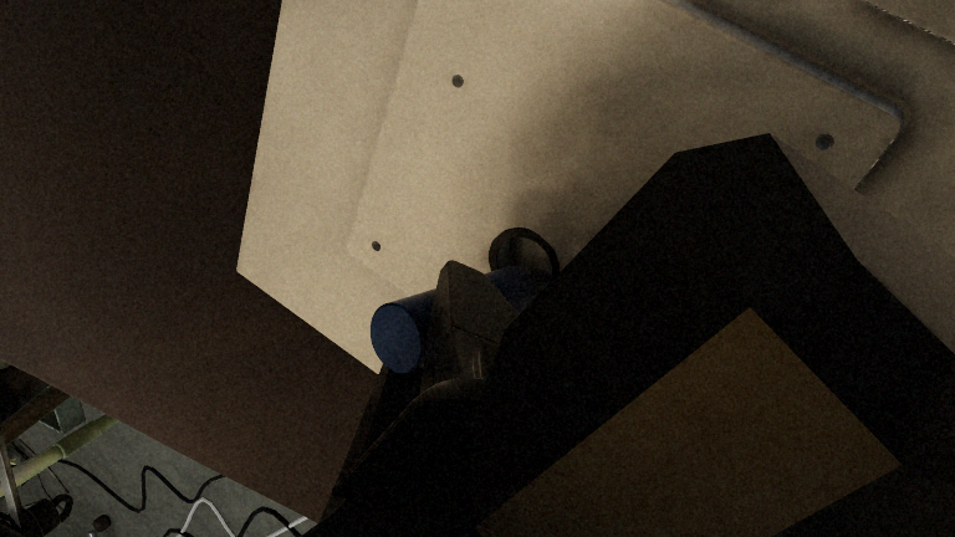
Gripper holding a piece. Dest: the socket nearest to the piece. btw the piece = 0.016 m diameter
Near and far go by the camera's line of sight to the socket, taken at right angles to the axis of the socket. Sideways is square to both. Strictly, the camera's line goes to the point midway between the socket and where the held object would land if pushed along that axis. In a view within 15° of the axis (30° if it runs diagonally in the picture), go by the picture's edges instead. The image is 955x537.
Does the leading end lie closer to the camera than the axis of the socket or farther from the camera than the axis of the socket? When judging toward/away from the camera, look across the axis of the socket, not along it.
farther
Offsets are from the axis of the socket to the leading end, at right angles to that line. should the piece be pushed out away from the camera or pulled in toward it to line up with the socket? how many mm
pulled in toward the camera, 5 mm
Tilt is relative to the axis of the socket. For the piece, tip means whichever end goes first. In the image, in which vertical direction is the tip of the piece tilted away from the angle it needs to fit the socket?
Down
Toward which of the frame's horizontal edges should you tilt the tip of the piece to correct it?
Toward the top edge
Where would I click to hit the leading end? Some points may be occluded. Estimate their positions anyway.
(516, 294)
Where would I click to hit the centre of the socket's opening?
(523, 265)
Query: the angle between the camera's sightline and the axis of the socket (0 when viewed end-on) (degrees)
35
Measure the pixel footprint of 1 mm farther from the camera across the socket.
3.0
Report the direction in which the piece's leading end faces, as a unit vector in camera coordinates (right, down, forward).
[0.59, -0.17, 0.79]
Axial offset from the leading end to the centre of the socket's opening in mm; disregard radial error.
4 mm
